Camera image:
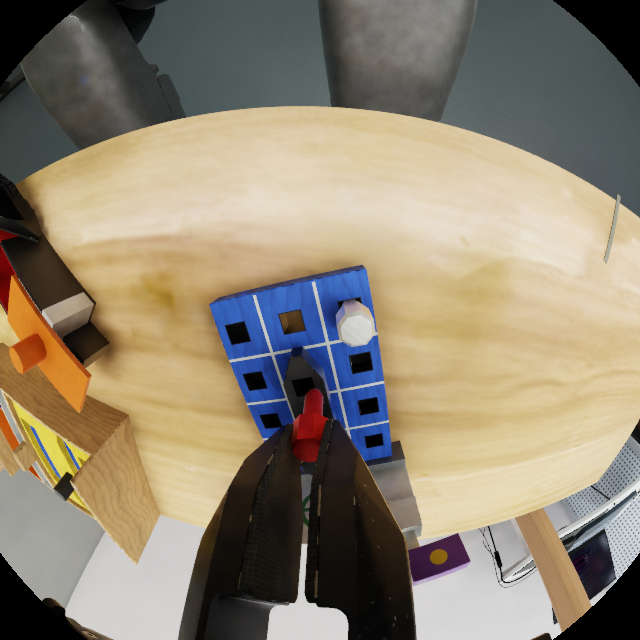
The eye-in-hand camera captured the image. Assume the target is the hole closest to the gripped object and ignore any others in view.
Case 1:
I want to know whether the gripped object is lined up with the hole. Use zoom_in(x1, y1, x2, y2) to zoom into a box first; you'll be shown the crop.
zoom_in(260, 350, 370, 460)
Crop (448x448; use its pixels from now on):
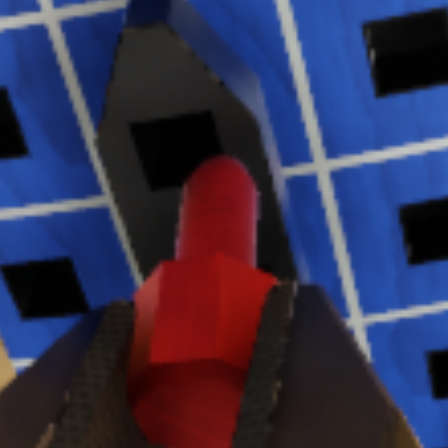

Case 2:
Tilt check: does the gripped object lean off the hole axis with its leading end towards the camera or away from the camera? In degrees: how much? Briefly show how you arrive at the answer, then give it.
Leading end at (222, 172)
20 mm back along its center line: (208, 345)
If it were straight, that would be at (210, 327)
The difference has a component of 19.2 px away from the camera
At about 9.67 px/mm, that's 19.2 / 9.67 = 2.0 mm
Its tail end leans asin(2.0 / 20) = 6° that way, so its leading end points towards the camera
So: towards, 6°

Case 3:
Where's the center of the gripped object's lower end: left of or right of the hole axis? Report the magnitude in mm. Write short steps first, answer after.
Leading end at (222, 172), hole at (179, 151)
Gap along the axis ≈ 2.9 mm
Pushed straight in, it lands at (223, 153)
Its miss has a component of 44.0 px right
Scale that way ≈ 11.18 px/mm
Offset = 44.0 / 11.18 = 3.9 mm
So: right, 3.9 mm
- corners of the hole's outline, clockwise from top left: (127, 123), (211, 109), (231, 178), (149, 191)
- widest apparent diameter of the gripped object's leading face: 59 px
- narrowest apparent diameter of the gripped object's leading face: 44 px
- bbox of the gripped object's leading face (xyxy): [192, 149, 252, 193]
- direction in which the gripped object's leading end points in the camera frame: [0.04, -0.43, 0.90]
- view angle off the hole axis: 34°
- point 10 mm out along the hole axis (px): (170, 218)
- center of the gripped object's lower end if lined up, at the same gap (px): (177, 169)
